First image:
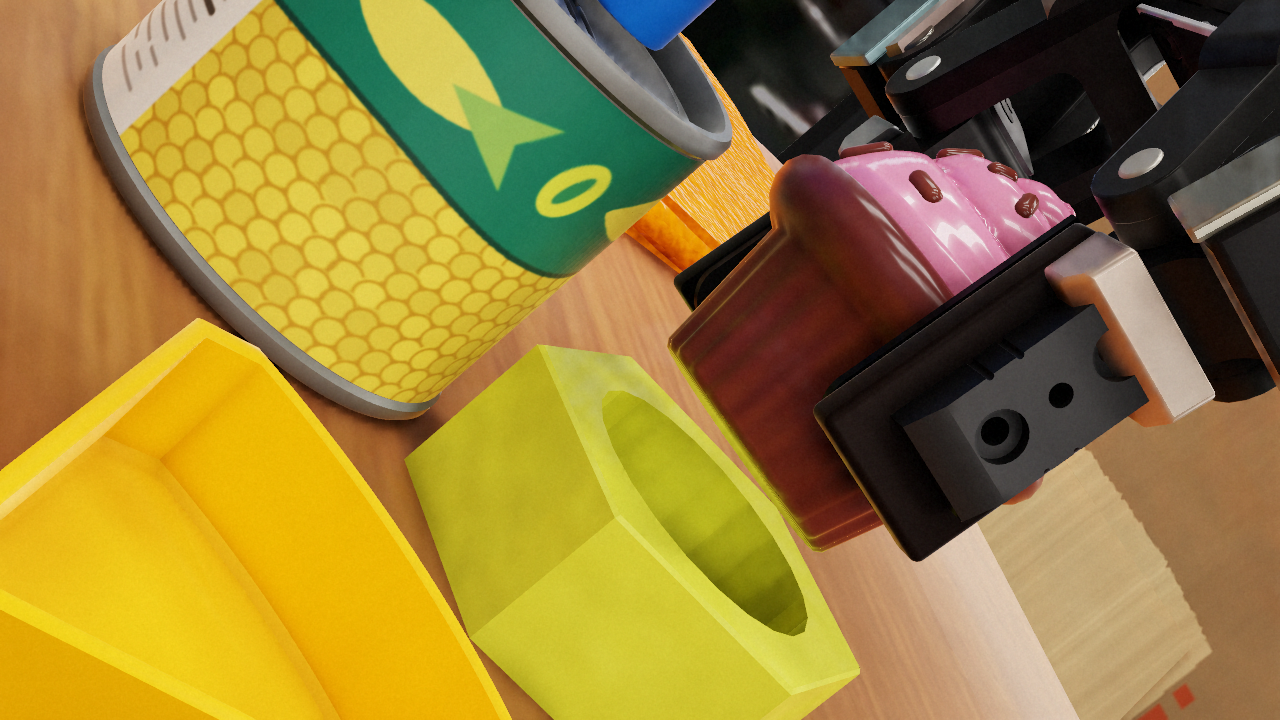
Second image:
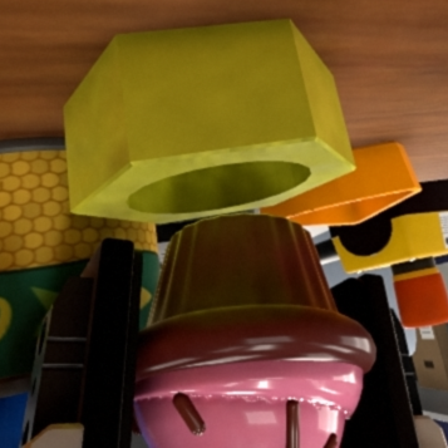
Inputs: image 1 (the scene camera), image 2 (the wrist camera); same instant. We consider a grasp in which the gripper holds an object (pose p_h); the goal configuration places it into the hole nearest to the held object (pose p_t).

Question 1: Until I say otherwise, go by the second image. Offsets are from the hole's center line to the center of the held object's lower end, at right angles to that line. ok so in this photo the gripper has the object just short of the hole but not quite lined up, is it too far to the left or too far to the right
too far to the right

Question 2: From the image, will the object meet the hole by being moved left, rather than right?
Yes

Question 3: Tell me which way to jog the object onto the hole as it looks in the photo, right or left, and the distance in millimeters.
Left, 2.3 millimeters

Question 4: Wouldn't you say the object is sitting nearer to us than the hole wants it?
No

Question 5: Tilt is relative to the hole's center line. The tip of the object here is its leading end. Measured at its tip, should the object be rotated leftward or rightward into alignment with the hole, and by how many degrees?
Leftward, 7°

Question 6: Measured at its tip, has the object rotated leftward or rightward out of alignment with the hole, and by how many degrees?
Rightward, 7°

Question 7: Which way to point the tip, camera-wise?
Toward the camera.

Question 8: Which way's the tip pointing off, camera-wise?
Away from the camera.

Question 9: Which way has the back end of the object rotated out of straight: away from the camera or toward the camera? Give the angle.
Toward the camera, 16°
